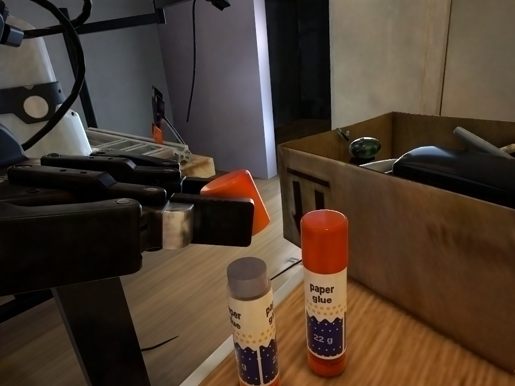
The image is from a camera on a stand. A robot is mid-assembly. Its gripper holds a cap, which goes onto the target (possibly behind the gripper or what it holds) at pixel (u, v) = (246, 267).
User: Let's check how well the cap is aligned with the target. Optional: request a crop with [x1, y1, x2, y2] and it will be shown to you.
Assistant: [150, 150, 330, 330]
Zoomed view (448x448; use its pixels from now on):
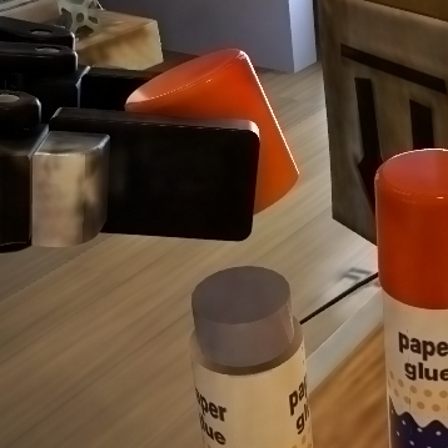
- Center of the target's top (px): (240, 293)
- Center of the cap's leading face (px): (239, 197)
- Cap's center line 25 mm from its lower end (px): (189, 88)
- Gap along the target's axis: 2.3 cm
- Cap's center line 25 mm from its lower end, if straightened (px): (226, 82)
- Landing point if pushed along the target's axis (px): (250, 294)
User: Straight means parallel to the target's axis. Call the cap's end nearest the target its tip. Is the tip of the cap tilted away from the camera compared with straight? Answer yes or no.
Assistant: no
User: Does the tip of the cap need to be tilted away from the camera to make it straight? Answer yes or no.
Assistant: yes
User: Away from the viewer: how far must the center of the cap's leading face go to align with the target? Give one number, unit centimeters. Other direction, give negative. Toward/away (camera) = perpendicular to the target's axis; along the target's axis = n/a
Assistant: 0.1
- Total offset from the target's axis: 0.2 cm
